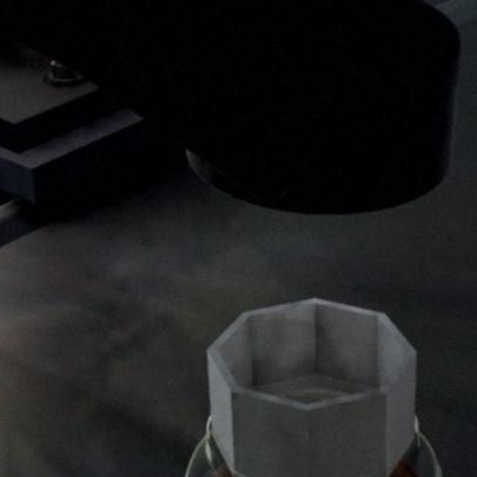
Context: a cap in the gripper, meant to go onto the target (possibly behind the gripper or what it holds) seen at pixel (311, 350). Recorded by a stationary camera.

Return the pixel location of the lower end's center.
(318, 153)
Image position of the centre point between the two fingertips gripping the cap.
(386, 70)
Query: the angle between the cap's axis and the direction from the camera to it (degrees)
64°
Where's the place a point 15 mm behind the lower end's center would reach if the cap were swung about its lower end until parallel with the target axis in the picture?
(316, 51)
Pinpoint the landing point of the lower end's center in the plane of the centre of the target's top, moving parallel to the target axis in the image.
(322, 355)
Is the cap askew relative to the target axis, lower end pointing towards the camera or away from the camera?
away
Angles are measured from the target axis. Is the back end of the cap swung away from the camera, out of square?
No
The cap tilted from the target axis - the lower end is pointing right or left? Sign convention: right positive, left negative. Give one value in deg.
-3
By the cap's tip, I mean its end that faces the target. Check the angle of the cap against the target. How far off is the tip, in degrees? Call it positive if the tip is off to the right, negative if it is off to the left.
-3°
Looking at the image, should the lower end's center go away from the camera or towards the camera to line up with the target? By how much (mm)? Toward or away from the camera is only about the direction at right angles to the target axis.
away, 1.4 mm
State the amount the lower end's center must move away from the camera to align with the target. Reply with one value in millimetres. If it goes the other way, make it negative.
1.4
